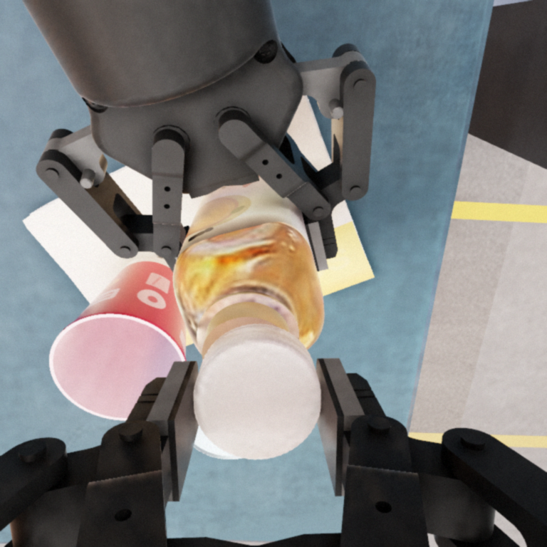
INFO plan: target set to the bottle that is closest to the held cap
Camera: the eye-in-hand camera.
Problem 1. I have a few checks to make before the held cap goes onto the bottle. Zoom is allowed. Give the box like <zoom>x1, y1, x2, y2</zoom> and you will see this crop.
<zoom>170, 250, 370, 450</zoom>
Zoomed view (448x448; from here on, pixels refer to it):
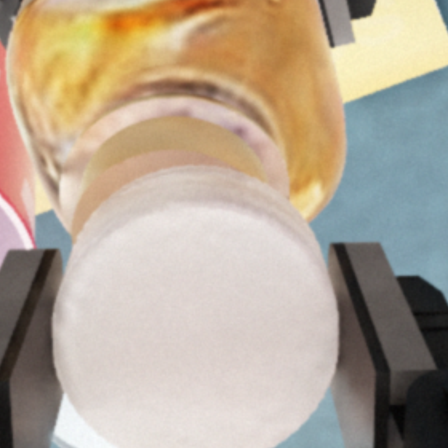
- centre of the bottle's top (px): [173, 237]
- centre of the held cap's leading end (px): [196, 288]
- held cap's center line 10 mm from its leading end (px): [196, 319]
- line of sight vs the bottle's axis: 38 degrees
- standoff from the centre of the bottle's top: 10.1 mm
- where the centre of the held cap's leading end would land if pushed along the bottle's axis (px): [198, 245]

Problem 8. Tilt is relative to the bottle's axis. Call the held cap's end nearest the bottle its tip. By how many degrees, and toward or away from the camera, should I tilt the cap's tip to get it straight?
16 degrees, toward the camera.

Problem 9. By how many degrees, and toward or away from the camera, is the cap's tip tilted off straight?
16 degrees, away from the camera.

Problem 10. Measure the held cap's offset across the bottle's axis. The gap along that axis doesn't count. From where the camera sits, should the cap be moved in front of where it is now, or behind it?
in front

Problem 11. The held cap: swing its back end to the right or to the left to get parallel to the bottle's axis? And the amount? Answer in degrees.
0 degrees
